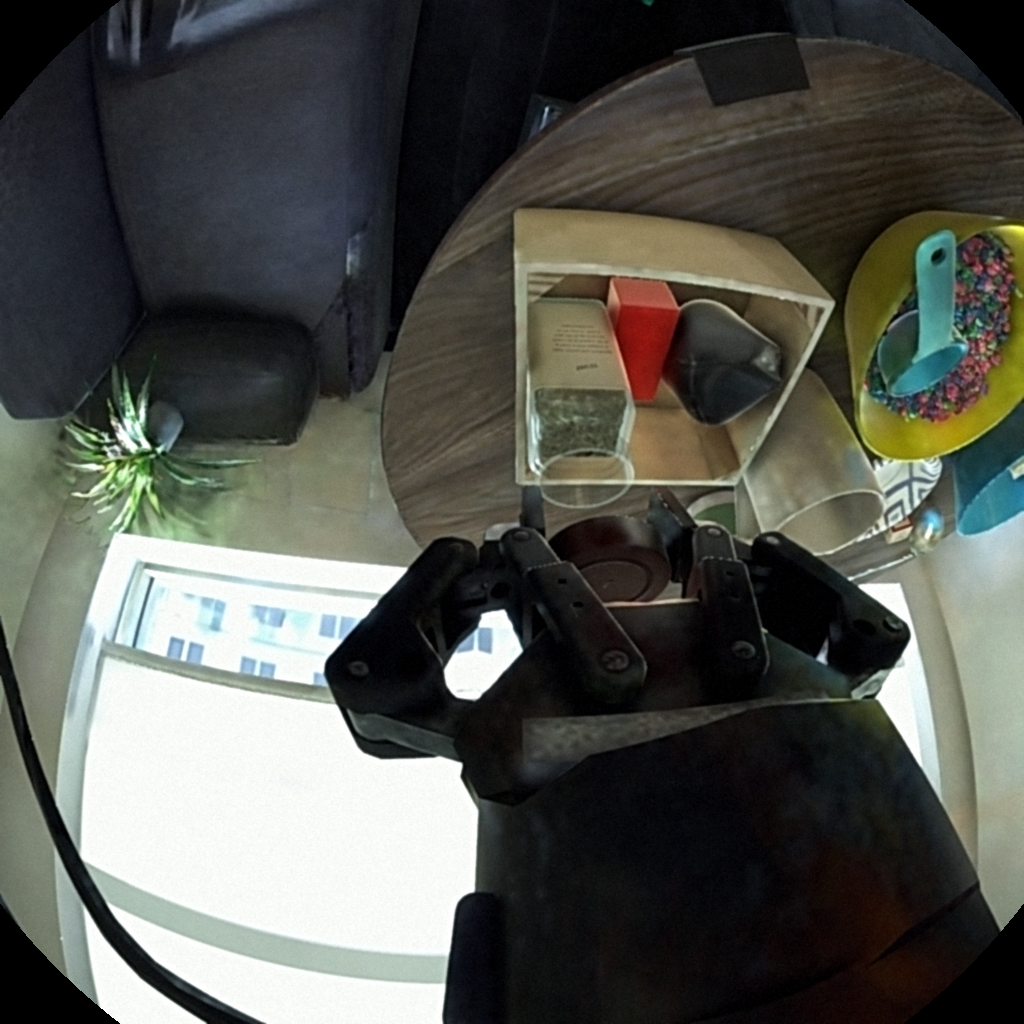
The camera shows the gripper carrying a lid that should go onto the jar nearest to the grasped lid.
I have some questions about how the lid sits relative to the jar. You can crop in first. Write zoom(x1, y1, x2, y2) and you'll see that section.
zoom(500, 420, 710, 630)
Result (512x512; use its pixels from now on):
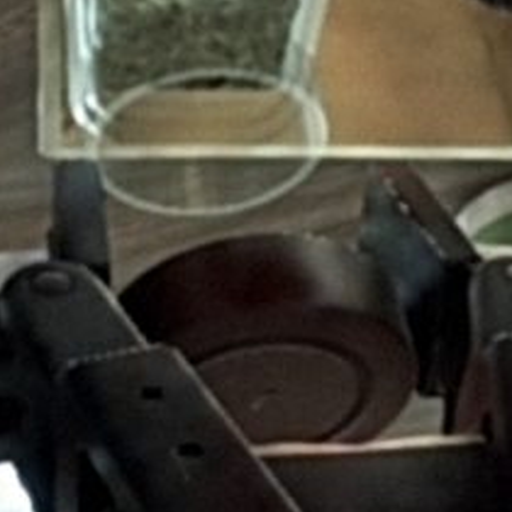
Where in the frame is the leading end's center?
(251, 333)
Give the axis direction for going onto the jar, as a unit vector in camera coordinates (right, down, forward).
[0.00, -0.84, 0.54]
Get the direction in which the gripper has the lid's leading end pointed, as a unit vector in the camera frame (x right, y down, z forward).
[0.01, -0.73, 0.68]
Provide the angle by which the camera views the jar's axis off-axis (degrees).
54°
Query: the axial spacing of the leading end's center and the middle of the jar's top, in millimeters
30.8 mm
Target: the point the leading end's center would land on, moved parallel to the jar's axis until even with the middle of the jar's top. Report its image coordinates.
(230, 161)
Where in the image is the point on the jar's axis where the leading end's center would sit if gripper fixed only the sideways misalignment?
(226, 323)
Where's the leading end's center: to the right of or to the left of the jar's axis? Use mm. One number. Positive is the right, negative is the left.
3.5
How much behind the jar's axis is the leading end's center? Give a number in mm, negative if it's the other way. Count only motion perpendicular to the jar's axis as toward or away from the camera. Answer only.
4.4
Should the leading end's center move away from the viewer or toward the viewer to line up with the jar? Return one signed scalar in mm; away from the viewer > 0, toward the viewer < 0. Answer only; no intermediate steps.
-4.4
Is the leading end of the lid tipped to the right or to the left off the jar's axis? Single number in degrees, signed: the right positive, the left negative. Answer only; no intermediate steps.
-2
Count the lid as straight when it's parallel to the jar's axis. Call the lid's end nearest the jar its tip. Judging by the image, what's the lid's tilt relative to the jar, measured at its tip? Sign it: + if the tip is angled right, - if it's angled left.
-2°
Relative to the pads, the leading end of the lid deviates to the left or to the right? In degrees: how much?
Right, 1°
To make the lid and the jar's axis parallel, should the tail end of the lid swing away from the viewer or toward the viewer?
Away
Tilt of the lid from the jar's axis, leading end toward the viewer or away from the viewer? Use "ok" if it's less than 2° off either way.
Away
